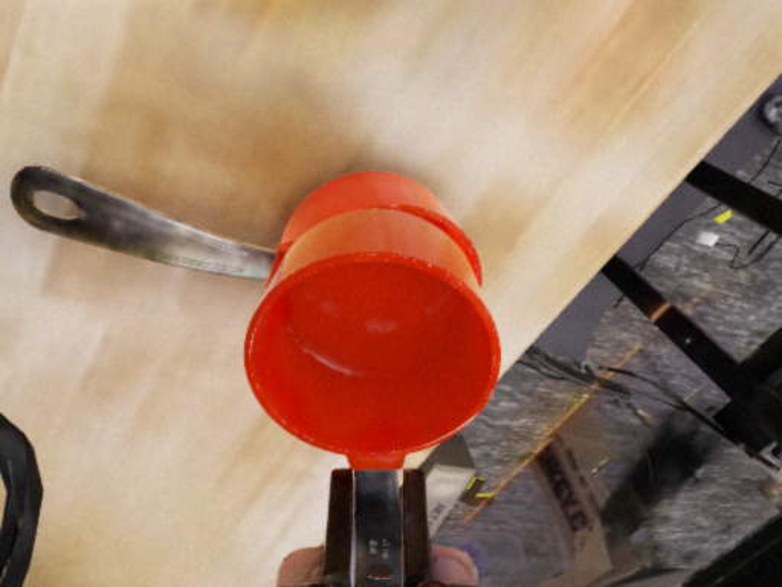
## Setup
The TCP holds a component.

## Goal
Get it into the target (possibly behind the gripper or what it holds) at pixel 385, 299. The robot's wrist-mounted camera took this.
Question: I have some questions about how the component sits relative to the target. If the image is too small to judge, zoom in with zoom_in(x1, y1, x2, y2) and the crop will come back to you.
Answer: zoom_in(190, 50, 610, 470)
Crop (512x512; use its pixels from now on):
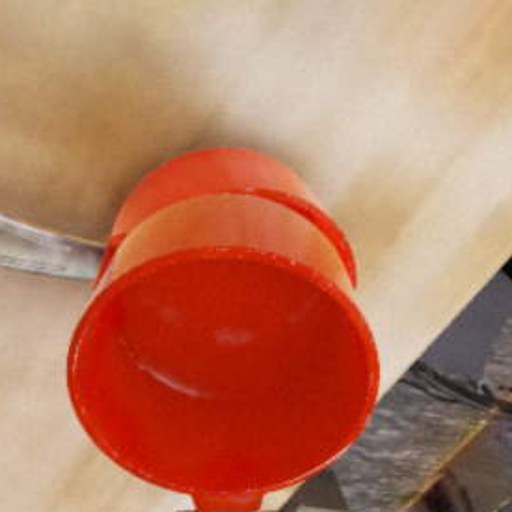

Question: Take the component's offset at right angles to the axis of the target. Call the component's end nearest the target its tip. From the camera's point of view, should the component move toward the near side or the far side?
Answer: Toward the far side.

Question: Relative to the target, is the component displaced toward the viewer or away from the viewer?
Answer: Toward the viewer

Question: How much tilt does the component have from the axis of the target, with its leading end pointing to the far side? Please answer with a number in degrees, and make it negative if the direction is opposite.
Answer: 8

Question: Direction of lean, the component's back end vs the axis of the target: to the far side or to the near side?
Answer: Near side

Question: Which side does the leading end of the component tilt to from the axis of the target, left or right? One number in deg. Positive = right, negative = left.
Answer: 10

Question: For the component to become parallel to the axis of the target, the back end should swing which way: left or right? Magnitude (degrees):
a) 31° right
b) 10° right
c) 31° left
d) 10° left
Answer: b
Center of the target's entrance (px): [238, 304]
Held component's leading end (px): [227, 307]
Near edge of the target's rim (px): [204, 202]
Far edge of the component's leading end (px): [256, 399]
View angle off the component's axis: 30°
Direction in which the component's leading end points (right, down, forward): [-0.01, -0.49, 0.87]
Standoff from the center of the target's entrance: 24 mm
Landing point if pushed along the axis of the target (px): [211, 258]
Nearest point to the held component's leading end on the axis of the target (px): [256, 355]
